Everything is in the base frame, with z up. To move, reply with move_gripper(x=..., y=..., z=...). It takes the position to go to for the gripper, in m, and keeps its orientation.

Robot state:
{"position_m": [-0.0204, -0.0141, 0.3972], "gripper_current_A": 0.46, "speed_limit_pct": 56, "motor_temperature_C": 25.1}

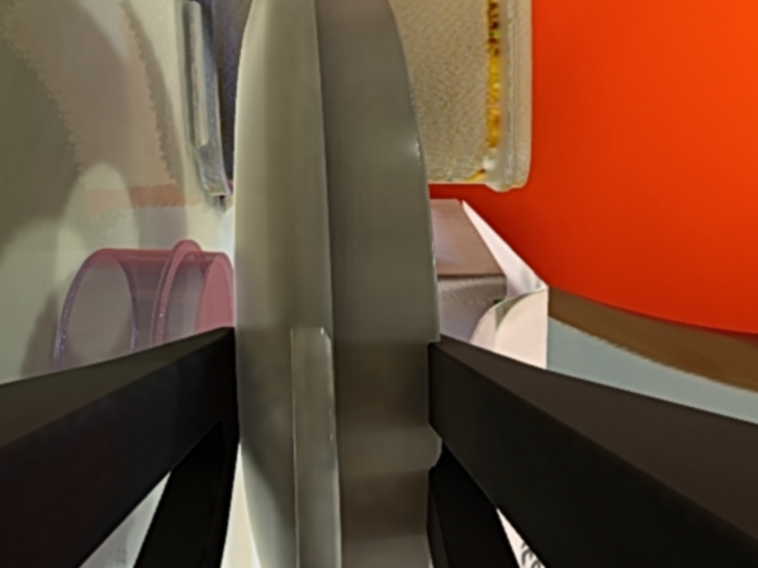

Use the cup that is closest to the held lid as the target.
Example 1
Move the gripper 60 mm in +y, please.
move_gripper(x=-0.0204, y=0.0459, z=0.3972)
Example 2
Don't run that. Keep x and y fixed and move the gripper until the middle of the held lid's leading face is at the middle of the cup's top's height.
move_gripper(x=-0.0204, y=-0.0141, z=0.3894)
